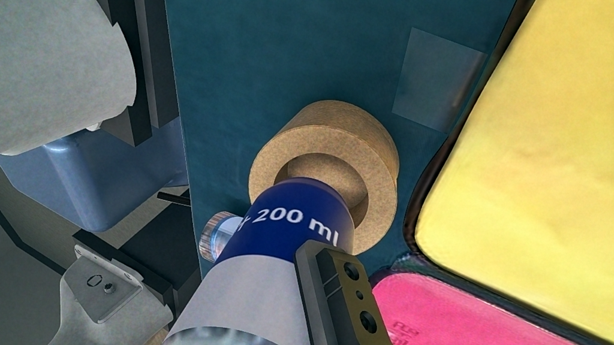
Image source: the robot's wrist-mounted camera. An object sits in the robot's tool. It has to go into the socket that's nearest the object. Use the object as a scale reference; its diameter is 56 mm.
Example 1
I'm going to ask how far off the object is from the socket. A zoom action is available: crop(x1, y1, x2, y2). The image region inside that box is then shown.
crop(220, 45, 520, 345)
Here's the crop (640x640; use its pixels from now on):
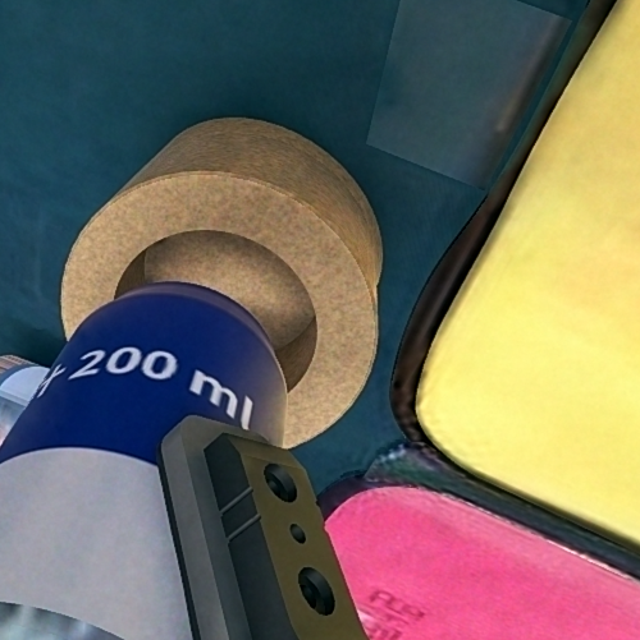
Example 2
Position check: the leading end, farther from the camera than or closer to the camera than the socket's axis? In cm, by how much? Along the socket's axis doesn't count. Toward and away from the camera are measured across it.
farther, 0.56 cm
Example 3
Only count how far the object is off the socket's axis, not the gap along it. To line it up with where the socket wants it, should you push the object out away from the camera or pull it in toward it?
Pull in
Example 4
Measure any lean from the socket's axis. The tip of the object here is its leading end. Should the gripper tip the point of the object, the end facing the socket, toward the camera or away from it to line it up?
Away from it
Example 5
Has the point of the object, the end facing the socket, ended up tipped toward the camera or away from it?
Toward the camera
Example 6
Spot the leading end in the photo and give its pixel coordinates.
[181, 365]
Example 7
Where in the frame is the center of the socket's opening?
[211, 327]
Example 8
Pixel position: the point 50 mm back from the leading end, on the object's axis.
[130, 506]
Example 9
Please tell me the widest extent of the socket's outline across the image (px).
208 px
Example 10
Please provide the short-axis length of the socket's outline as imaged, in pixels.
179 px
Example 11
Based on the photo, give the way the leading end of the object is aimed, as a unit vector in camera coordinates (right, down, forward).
[0.20, -0.44, 0.87]
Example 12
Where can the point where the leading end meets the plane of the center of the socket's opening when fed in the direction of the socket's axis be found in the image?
[193, 338]
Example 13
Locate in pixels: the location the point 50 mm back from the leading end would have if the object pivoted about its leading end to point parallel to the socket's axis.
[124, 496]
